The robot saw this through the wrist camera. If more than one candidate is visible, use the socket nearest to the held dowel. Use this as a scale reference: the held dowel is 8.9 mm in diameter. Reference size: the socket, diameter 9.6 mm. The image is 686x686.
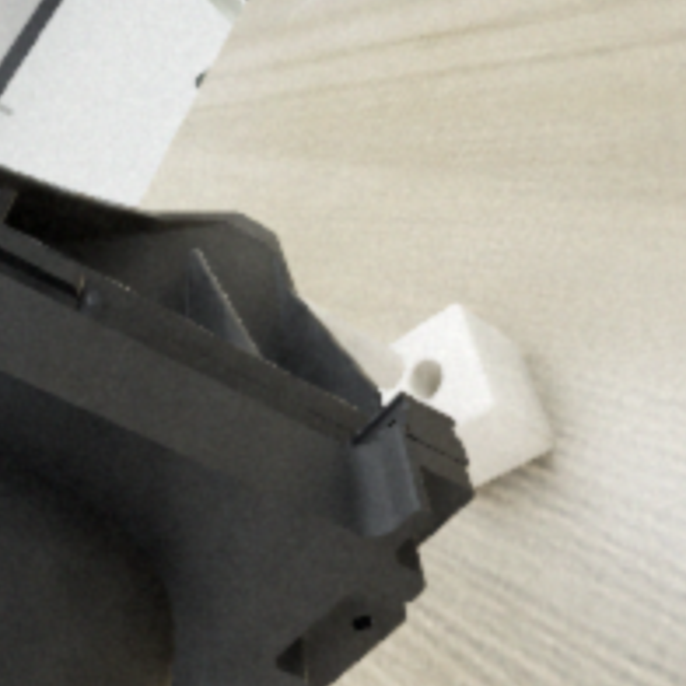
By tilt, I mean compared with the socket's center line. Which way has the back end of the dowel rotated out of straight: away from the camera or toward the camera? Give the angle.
Away from the camera, 14°
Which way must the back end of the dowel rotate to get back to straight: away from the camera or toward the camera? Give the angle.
Toward the camera, 14°
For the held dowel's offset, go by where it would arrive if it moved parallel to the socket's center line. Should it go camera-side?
No.
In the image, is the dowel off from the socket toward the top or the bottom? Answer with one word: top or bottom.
bottom
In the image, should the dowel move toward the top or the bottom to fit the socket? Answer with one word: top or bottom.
top
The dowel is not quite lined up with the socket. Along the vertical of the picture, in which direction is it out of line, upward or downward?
Downward
